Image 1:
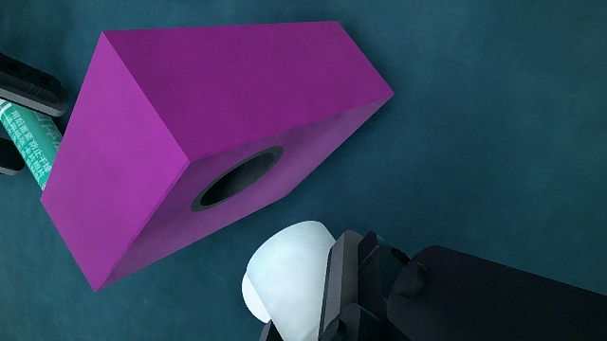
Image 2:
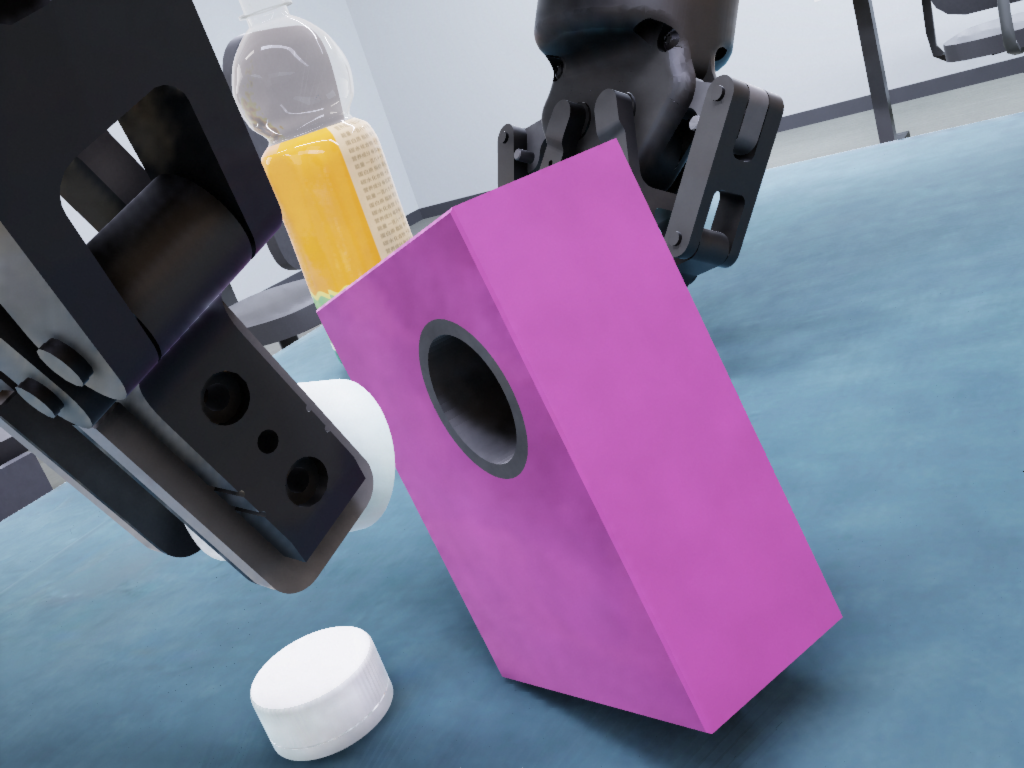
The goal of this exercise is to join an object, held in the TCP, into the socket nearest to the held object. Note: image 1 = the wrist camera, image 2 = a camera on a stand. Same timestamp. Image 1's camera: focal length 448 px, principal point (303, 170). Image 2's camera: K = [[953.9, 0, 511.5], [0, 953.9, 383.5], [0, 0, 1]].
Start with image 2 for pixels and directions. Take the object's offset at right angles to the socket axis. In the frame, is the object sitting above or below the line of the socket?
Above

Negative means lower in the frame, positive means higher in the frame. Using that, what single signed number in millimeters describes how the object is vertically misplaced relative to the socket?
+2.0 mm

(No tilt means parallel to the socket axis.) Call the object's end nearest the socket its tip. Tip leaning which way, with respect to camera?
Away from the camera.

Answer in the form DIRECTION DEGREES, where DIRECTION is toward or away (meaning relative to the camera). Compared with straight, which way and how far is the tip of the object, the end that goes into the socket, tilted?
away 19

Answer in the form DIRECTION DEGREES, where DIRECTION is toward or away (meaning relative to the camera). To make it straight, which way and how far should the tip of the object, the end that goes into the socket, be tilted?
toward 19

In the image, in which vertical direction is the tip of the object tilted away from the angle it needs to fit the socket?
Down

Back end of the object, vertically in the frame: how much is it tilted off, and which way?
15°, up

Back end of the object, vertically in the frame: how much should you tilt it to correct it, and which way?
15°, down

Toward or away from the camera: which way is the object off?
Toward the camera

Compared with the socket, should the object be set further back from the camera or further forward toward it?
Further back
